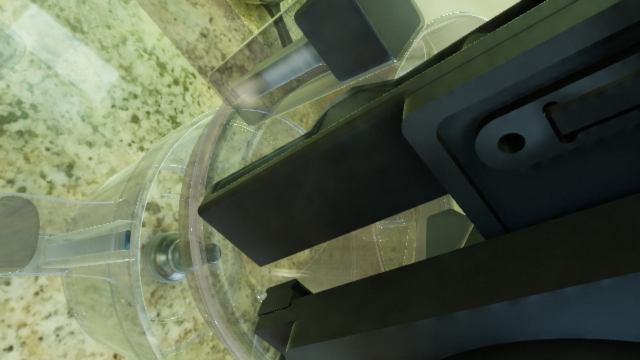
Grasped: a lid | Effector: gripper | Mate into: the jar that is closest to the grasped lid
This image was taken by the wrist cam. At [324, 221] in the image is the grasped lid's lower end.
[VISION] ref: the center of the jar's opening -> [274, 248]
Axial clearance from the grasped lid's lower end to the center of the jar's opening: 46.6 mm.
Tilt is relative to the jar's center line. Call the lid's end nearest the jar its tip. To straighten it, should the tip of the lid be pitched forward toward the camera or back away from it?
The tip should be pitched forward toward the camera.
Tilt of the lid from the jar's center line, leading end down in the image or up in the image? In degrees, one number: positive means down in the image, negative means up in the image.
-1
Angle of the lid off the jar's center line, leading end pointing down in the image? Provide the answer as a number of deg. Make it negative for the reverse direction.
-1
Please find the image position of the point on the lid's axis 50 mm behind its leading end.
[383, 215]
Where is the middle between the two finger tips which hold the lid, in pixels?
[395, 157]
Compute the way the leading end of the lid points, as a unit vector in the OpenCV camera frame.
[-0.64, 0.13, 0.76]
